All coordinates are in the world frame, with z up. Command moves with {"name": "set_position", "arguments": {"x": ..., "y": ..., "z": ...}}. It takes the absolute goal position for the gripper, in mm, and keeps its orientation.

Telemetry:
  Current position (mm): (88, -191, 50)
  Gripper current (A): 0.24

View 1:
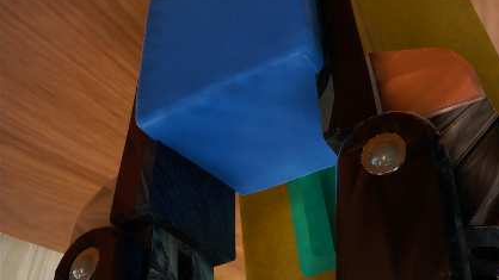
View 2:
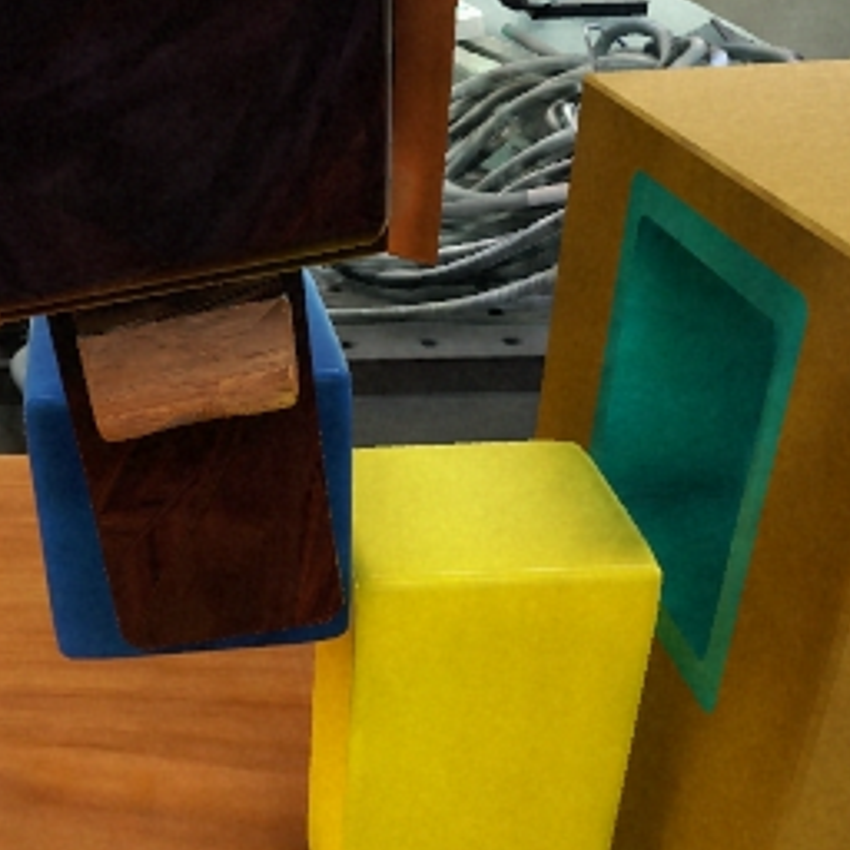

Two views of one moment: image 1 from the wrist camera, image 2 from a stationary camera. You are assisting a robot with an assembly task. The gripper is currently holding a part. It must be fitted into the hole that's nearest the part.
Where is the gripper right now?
(88, -191, 50)
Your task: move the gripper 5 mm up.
{"name": "set_position", "arguments": {"x": 88, "y": -191, "z": 55}}
